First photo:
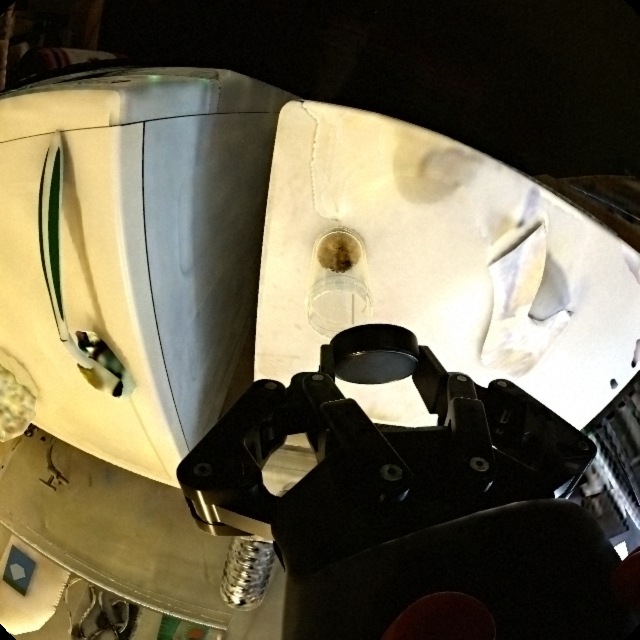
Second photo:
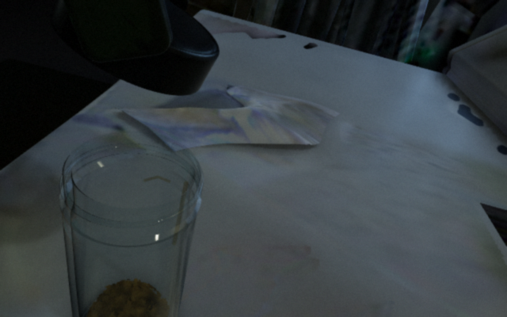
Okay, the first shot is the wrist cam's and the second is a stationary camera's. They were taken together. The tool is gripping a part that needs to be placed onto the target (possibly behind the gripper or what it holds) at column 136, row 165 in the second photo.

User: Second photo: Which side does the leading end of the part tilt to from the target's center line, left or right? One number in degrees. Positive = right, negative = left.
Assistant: -20

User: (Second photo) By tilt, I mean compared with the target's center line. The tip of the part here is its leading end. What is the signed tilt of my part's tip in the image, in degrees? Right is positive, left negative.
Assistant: -20°

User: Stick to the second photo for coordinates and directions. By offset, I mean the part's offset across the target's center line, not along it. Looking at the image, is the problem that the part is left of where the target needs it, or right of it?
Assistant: It's left of it.

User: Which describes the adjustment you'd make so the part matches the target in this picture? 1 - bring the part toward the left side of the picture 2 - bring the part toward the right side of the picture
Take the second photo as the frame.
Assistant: 2

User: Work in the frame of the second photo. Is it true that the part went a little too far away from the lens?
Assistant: Yes

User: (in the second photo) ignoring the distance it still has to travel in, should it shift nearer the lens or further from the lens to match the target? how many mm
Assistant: nearer the lens, 21 mm
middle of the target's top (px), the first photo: (338, 316)
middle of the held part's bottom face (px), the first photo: (373, 346)
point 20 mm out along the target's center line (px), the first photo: (338, 336)
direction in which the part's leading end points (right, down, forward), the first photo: [0.03, -0.85, 0.52]
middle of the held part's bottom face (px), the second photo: (133, 49)
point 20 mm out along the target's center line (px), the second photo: (137, 114)
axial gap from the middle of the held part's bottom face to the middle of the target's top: 32 mm
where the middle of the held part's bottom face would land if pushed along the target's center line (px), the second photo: (132, 131)
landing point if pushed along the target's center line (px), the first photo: (370, 311)
